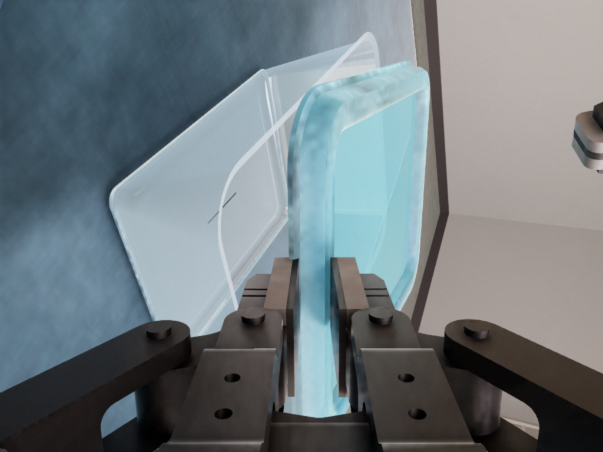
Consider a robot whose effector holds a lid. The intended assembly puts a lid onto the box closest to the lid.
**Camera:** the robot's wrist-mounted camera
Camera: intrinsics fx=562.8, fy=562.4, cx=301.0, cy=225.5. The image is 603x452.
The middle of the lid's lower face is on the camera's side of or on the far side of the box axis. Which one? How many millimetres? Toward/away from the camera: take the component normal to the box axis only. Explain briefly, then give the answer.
Leading end at (365, 221), box at (330, 221)
Gap along the axis ≈ 11.1 mm
Pushed straight on, it lands at (339, 217)
Its miss has a component of 8.1 px away from the camera
Scale that way ≈ 0.86 px/mm
Offset = 8.1 / 0.86 = 9.4 mm
Answer: Far side, 9.4 mm
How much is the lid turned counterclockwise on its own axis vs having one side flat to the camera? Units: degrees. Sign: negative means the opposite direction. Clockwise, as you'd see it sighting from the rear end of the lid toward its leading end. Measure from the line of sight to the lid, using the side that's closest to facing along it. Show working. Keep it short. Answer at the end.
Across its leading end, its midline runs from (362, 347) to (370, 70)
Square to the camera, that would run from (347, 365) to (384, 75)
So it's rolled about 20° counterclockwise
Answer: 20
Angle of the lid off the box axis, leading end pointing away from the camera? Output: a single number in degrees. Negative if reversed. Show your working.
Leading end at (365, 221)
10 mm back along its center line: (390, 224)
If it were straight, that would be at (390, 224)
The difference has a component of 0.1 px away from the camera
At about 0.64 px/mm, that's 0.1 / 0.64 = 0.2 mm
Its rear end leans asin(0.2 / 10) = 1° that way, so its leading end points towards the camera
Answer: -1
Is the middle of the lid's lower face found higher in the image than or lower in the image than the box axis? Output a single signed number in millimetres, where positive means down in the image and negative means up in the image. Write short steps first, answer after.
Leading end at (365, 221), box at (330, 221)
Gap along the axis ≈ 11.1 mm
Pushed straight on, it lands at (339, 217)
Its miss has a component of 4.5 px up in the image
Scale that way ≈ 2.55 px/mm
Offset = 4.5 / 2.55 = 1.8 mm
Answer: -1.8
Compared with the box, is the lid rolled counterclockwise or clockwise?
Clockwise
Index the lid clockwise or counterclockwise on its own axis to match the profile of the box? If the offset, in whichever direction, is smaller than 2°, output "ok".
Counterclockwise
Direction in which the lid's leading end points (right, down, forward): [-0.92, -0.12, 0.37]
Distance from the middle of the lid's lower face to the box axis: 9.5 mm
